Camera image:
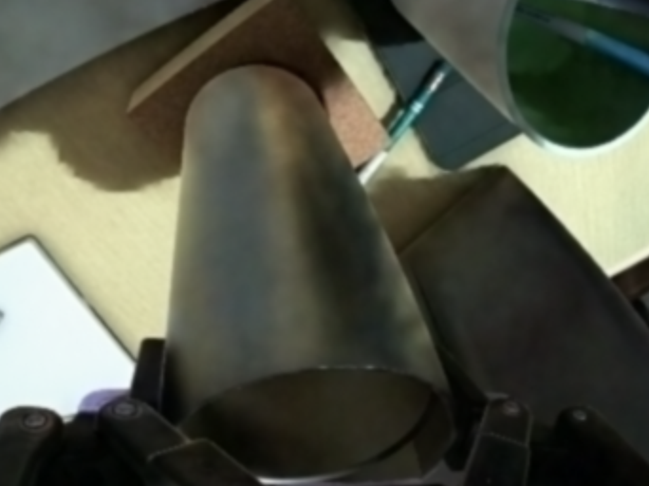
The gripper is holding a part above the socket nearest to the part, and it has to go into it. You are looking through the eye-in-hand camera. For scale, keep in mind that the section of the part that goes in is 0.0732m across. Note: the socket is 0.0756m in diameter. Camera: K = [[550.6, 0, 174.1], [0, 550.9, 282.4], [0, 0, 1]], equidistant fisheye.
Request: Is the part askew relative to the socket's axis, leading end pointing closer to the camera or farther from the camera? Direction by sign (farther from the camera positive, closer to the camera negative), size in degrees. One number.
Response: -2
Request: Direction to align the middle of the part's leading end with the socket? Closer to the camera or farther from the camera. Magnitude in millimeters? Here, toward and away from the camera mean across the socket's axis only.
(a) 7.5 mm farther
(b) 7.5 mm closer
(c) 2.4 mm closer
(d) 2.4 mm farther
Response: a
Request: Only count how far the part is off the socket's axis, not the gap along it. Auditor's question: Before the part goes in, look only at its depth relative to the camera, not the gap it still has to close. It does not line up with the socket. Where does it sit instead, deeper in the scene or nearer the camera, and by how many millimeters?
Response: Nearer the camera, 7.5 mm
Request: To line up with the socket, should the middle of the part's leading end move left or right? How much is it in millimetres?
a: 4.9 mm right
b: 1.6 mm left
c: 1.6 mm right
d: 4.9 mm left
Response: a
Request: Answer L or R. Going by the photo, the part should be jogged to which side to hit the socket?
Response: R
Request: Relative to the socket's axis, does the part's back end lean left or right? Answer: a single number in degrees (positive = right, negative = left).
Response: 0
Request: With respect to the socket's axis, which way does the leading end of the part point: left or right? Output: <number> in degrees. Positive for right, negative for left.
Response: 0
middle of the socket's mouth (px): [263, 123]
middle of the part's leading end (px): [255, 129]
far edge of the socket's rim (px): [275, 180]
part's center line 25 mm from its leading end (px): [259, 151]
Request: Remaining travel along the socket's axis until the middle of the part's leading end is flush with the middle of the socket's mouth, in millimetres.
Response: Can't tell exactly at this size: probably 0 to 27 mm. A closer look would help.
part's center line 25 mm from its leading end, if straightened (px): [259, 150]
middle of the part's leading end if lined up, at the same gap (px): [267, 140]
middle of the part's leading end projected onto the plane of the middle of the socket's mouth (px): [252, 113]
